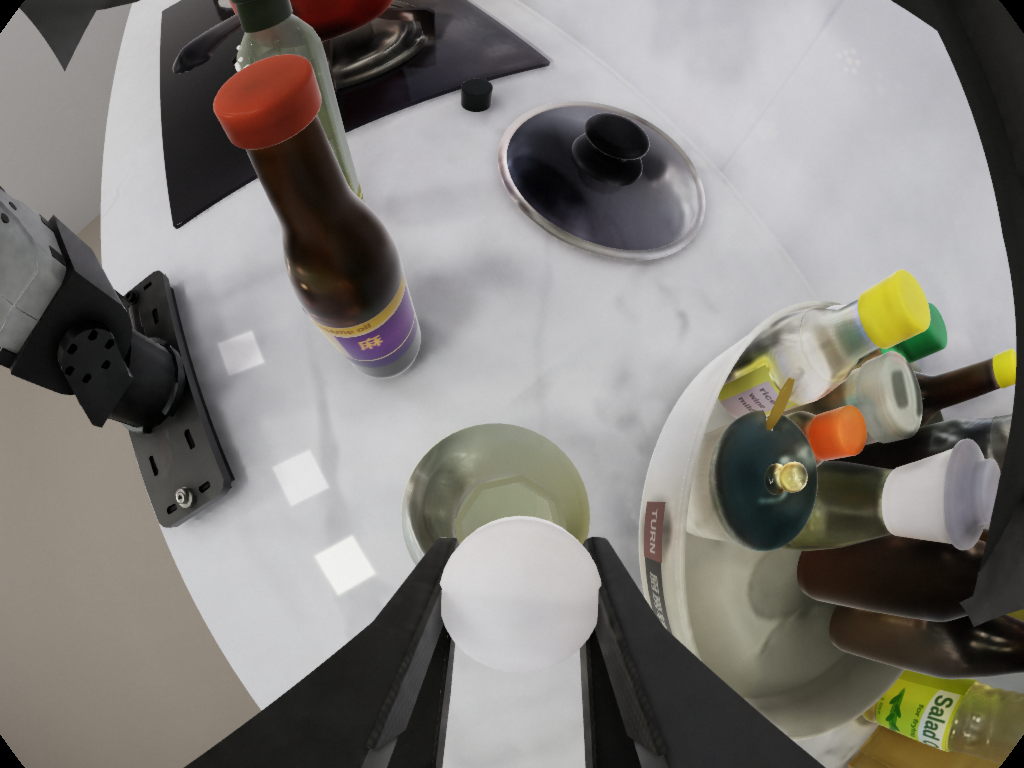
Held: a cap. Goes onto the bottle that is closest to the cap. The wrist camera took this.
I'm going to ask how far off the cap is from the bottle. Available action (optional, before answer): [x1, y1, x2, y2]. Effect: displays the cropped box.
[380, 440, 700, 760]
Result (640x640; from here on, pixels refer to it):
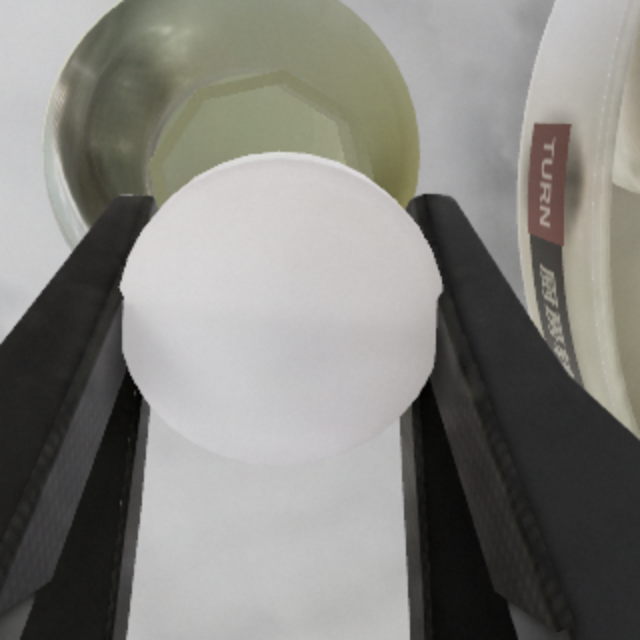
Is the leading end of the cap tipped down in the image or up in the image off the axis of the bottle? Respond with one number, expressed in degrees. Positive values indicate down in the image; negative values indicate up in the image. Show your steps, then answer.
Leading end at (280, 295)
10 mm back along its center line: (281, 319)
If it were straight, that would be at (293, 317)
The difference has a component of 1.5 px down in the image
At about 9.9 px/mm, that's 1.5 / 9.9 = 0.2 mm
Its tail end leans asin(0.2 / 10) = 1° that way, so its leading end points up in the image
Final answer: -1
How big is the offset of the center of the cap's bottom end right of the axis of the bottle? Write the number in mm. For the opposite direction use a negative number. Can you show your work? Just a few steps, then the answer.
Leading end at (280, 295), bottle at (264, 184)
Gap along the axis ≈ 4.8 mm
Pushed straight on, it lands at (275, 285)
Its miss has a component of 11.2 px right
Scale that way ≈ 9.02 px/mm
Offset = 11.2 / 9.02 = 1.2 mm
Final answer: 1.2
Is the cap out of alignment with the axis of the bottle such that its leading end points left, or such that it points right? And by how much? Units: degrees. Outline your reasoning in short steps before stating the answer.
Leading end at (280, 295)
10 mm back along its center line: (281, 319)
If it were straight, that would be at (293, 317)
The difference has a component of 11.5 px left
At about 10.57 px/mm, that's 11.5 / 10.57 = 1.1 mm
Its tail end leans asin(1.1 / 10) = 6° that way, so its leading end points right
Final answer: Right, 6 degrees
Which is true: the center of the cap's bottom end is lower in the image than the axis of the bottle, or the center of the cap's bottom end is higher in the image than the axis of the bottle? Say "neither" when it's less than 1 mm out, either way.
Lower
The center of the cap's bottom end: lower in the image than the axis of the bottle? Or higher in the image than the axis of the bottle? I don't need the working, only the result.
Lower
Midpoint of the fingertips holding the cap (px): (282, 227)
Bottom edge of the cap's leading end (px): (280, 428)
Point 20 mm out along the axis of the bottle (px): (287, 204)
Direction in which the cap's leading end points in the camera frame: [0.01, 0.24, 0.97]
